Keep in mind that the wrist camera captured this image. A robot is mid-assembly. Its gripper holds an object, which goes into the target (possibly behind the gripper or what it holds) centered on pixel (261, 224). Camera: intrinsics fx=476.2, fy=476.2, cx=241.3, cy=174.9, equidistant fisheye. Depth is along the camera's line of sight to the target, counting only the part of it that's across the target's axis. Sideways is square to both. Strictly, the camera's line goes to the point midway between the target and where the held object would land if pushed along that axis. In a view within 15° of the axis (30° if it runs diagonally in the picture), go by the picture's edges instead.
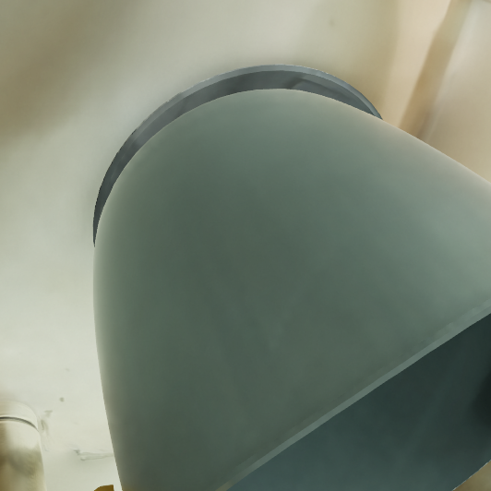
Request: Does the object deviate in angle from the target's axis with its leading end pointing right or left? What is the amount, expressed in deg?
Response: Left, 1 deg

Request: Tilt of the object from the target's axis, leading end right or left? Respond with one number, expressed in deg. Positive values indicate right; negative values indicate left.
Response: -1

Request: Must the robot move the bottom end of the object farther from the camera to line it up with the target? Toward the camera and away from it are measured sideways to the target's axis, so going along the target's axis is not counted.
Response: Yes

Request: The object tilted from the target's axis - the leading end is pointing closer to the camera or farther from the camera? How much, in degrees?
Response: Closer, 1 deg

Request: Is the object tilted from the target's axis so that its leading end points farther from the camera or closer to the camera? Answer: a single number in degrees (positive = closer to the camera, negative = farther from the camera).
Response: 1

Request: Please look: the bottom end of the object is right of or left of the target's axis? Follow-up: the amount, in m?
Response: Left, 0.007 m

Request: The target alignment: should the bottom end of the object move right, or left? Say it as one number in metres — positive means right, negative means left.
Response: 0.007
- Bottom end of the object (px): x=249, y=231
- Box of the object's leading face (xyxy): [97, 89, 374, 336]
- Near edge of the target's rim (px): x=180, y=99
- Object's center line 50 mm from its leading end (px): x=292, y=297
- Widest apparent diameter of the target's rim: 311 px
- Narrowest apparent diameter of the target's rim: 241 px
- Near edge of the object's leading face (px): x=173, y=119
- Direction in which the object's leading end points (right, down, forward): [-0.36, -0.48, 0.80]
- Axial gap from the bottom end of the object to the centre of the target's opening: 0.012 m
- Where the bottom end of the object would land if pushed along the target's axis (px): x=241, y=219
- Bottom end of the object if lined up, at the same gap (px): x=269, y=236
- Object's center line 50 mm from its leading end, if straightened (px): x=290, y=297
